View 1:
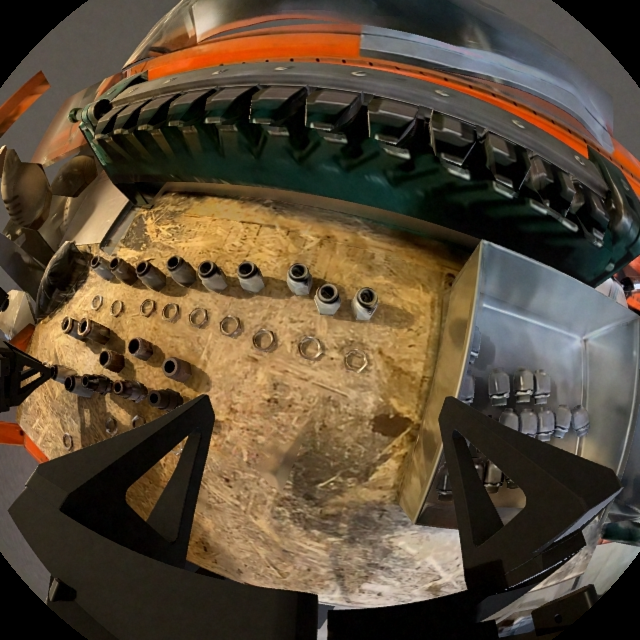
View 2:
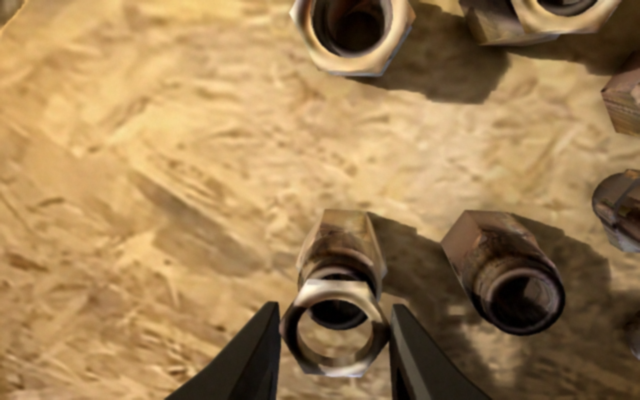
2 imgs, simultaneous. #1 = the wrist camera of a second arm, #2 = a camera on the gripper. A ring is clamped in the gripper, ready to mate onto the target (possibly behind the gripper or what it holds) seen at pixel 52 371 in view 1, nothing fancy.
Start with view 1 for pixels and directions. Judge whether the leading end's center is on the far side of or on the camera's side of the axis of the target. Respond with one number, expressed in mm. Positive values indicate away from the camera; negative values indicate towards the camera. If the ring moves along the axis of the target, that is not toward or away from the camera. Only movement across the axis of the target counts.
0.8
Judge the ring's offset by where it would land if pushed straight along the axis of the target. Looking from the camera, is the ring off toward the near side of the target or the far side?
Far side
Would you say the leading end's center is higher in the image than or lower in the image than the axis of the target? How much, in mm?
1.7 mm lower
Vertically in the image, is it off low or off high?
Low
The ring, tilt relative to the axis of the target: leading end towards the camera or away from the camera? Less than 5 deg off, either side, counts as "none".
none
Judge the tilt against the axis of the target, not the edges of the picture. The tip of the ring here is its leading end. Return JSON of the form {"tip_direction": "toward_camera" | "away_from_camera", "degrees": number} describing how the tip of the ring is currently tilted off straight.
{"tip_direction": "away_from_camera", "degrees": 2.1}
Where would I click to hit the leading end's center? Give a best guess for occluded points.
[45, 371]
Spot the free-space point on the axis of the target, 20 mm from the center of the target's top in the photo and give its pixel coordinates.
[42, 368]
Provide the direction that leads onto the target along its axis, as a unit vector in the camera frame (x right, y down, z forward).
[0.02, 0.33, 0.94]
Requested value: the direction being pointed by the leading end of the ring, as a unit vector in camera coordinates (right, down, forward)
[-0.01, 0.33, 0.95]
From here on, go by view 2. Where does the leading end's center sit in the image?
[334, 325]
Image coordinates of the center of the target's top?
[338, 297]
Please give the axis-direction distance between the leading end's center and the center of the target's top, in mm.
11.6
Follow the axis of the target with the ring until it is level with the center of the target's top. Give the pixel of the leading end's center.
[337, 303]
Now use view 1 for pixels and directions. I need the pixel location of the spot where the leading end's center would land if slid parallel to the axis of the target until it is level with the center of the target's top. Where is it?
[51, 372]
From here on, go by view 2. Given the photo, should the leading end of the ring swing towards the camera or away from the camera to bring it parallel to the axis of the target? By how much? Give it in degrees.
0.5 deg towards
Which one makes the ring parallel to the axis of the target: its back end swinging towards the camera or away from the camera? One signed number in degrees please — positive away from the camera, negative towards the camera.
0.5
